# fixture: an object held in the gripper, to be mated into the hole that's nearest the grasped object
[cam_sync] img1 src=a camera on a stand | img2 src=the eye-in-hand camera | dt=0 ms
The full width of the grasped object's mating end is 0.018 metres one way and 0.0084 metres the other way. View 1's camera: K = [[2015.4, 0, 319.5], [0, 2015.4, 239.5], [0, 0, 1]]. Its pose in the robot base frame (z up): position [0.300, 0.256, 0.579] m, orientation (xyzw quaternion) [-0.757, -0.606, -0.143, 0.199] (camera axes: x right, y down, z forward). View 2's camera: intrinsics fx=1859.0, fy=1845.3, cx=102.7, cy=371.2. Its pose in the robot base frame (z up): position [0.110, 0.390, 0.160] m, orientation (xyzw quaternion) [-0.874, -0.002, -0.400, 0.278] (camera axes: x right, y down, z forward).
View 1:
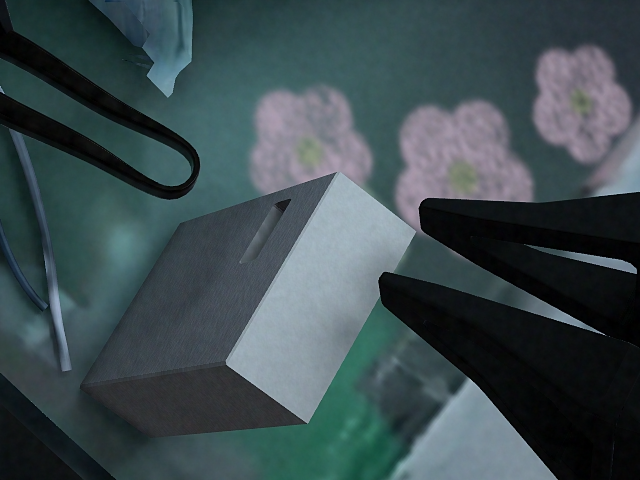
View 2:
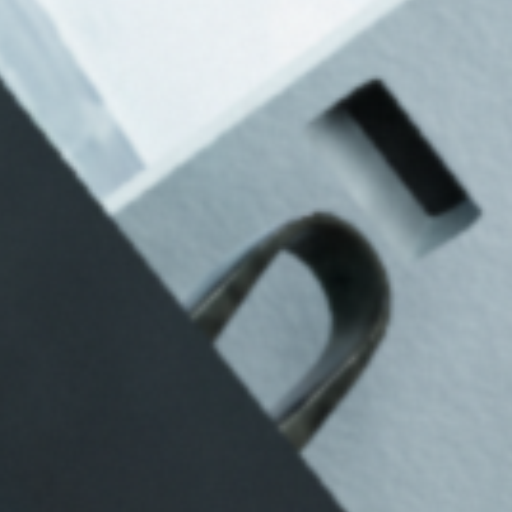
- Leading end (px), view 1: (195, 182)
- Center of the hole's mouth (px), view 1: (265, 231)
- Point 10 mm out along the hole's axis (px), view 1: (237, 210)
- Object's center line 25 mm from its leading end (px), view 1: (115, 138)
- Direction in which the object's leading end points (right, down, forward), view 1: [0.88, 0.48, 0.01]
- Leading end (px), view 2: (345, 254)
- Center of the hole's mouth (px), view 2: (392, 172)
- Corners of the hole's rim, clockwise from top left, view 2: (299, 128), (376, 73), (486, 217), (407, 267)
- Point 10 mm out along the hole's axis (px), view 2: (373, 201)
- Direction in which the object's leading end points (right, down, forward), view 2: [0.54, -0.57, 0.62]
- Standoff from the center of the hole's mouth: 24.3 mm
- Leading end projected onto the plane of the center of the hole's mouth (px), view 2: (393, 179)
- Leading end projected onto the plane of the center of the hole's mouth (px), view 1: (263, 233)
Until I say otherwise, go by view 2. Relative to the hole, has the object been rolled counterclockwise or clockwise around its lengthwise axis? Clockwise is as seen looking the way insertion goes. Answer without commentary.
Clockwise
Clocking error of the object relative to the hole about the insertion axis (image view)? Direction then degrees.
CW 2 deg
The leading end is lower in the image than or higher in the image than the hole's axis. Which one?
Lower
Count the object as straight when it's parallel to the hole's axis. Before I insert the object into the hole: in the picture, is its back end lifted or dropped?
Dropped
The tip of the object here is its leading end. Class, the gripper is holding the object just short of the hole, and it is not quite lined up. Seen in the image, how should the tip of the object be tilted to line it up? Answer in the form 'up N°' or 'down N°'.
down 14°
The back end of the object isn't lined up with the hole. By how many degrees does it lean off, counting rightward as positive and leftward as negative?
-13°
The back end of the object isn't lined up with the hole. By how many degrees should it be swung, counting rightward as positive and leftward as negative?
+13°
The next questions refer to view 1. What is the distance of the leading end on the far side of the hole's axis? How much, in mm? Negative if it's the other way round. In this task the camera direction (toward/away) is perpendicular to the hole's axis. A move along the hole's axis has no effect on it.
0.1
